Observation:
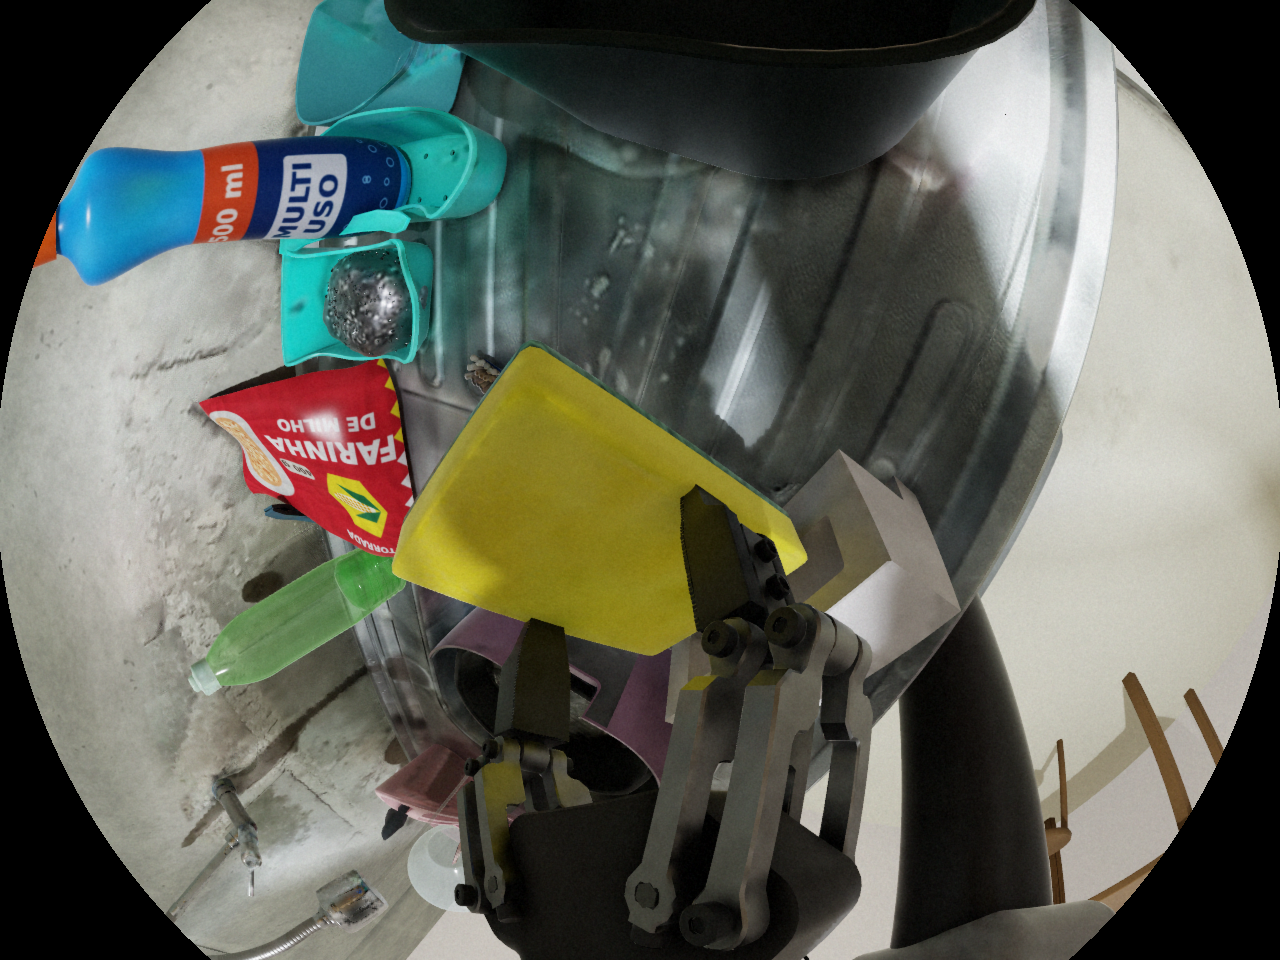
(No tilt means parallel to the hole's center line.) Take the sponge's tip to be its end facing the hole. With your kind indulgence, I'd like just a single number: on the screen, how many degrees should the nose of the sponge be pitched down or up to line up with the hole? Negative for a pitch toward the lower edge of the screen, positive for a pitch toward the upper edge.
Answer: -3°

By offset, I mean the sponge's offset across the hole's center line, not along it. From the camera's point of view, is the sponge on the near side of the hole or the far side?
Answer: The far side.

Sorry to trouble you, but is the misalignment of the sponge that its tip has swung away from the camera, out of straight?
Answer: Yes
